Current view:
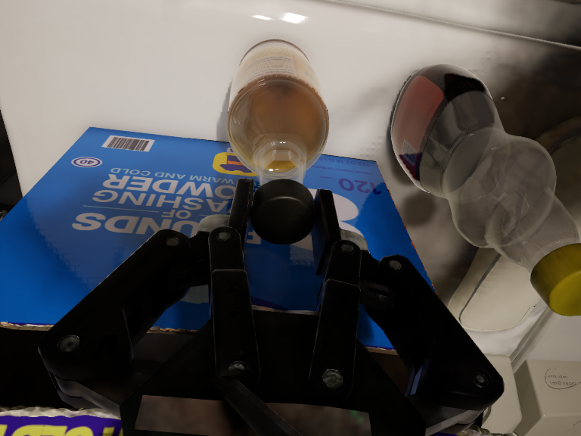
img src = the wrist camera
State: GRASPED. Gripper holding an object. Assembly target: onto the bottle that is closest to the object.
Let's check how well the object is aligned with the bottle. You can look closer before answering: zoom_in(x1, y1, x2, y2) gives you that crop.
zoom_in(220, 110, 330, 220)
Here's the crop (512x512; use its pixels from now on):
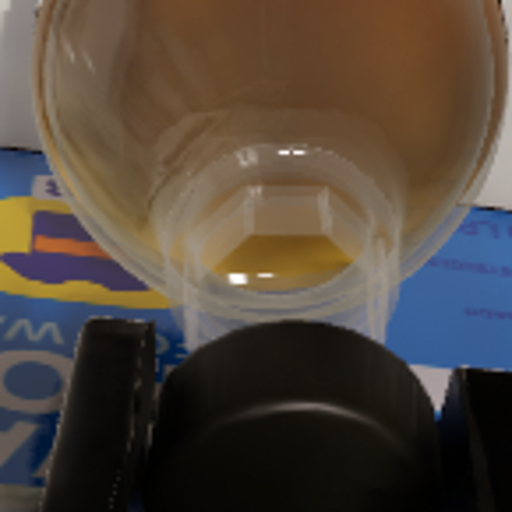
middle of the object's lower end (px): (292, 441)
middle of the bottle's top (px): (287, 315)
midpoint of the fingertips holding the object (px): (296, 409)
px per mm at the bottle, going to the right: 8.8
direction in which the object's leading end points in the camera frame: [-0.03, -0.61, 0.79]
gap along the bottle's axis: 26 mm
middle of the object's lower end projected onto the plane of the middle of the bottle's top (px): (285, 315)
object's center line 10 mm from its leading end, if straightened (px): (295, 496)
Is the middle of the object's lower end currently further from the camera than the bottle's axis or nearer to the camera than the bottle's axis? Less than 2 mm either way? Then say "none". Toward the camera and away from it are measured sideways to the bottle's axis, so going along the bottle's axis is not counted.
none
